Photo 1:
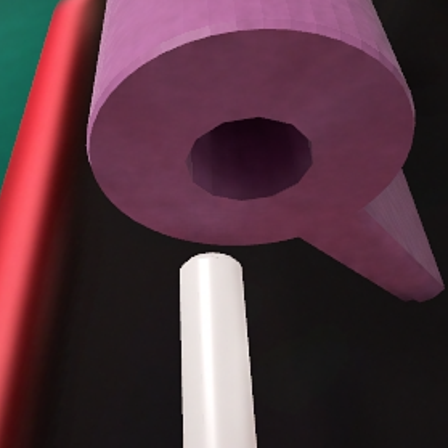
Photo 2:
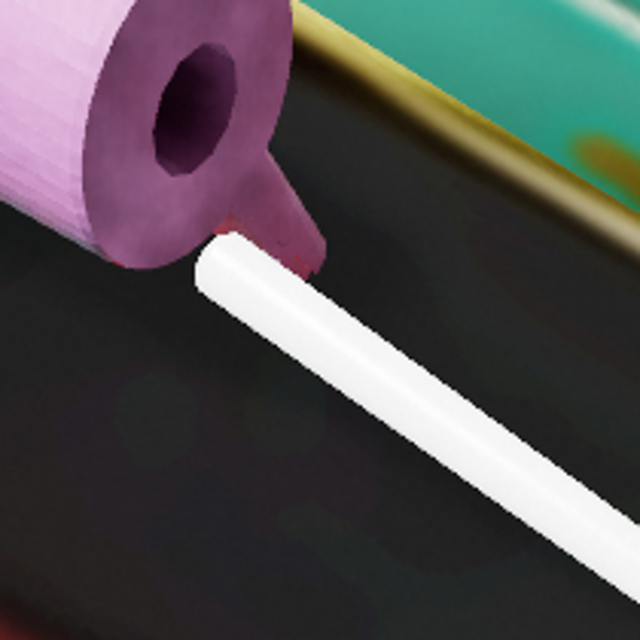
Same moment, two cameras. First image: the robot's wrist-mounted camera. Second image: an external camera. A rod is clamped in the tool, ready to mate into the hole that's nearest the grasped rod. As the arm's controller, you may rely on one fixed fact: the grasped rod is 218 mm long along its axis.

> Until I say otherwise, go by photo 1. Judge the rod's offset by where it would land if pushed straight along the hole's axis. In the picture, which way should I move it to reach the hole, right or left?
right
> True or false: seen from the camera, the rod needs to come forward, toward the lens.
True
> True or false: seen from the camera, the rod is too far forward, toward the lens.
False
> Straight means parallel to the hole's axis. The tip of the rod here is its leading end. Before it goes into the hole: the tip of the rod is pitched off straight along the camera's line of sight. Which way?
Toward the lens
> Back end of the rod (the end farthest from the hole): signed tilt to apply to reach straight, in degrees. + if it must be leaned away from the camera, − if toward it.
-9°
